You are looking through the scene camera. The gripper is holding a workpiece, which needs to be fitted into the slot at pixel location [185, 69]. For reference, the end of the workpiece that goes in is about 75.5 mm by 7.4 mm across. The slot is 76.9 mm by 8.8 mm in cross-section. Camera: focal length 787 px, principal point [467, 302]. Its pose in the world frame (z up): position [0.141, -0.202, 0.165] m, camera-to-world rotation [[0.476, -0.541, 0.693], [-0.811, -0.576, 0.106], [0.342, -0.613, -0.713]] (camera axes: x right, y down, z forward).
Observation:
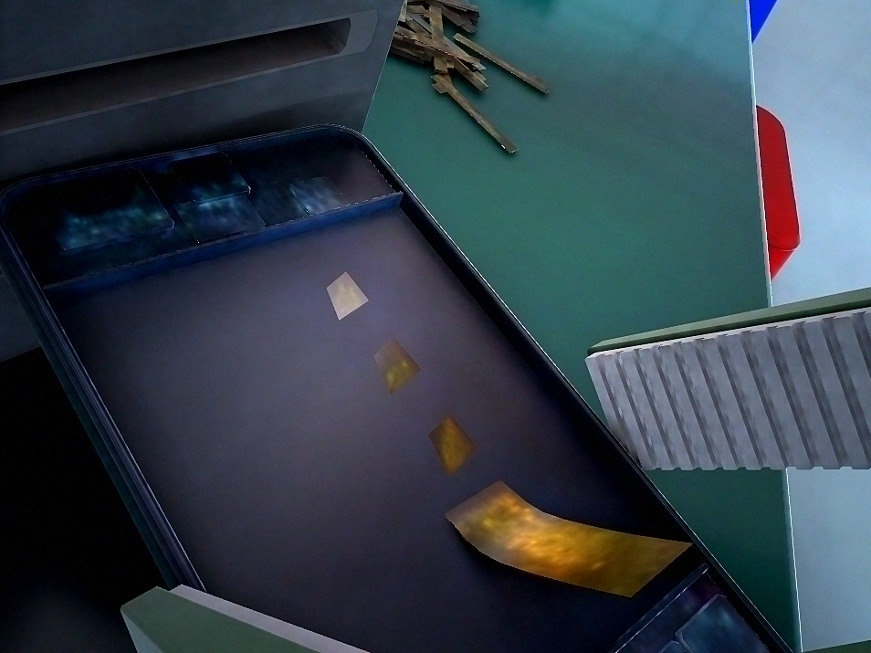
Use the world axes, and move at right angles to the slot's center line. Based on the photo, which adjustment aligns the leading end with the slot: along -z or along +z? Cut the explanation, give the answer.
+z

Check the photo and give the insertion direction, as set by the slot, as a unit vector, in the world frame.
[0.24, 0.97, 0.00]

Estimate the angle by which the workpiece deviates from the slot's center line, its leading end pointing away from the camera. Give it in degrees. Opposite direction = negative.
4

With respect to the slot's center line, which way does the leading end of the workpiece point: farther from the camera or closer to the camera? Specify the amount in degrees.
farther, 4 deg

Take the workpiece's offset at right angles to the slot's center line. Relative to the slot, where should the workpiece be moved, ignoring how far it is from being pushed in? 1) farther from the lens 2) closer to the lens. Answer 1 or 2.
2

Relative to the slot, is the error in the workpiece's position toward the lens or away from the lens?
Away from the lens

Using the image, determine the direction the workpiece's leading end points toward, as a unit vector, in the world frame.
[0.36, 0.93, -0.01]

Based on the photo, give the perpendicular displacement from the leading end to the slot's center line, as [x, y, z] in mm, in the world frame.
[0.2, -0.1, 18.0]

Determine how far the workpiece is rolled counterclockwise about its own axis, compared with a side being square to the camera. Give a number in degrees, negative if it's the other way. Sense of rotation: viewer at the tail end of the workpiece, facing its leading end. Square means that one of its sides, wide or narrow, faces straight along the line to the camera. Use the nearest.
-29

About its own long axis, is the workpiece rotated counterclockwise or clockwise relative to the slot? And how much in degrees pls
0 deg

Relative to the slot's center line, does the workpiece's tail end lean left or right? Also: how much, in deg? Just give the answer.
left, 5 deg

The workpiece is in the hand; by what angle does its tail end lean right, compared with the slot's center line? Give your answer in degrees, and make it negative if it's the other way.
-5
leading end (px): [187, 158]
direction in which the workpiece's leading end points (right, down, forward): [-0.59, -0.73, 0.35]
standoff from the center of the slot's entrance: 4 mm
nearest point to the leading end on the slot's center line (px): [197, 82]
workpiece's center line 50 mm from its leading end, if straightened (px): [350, 340]
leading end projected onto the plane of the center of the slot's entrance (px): [176, 146]
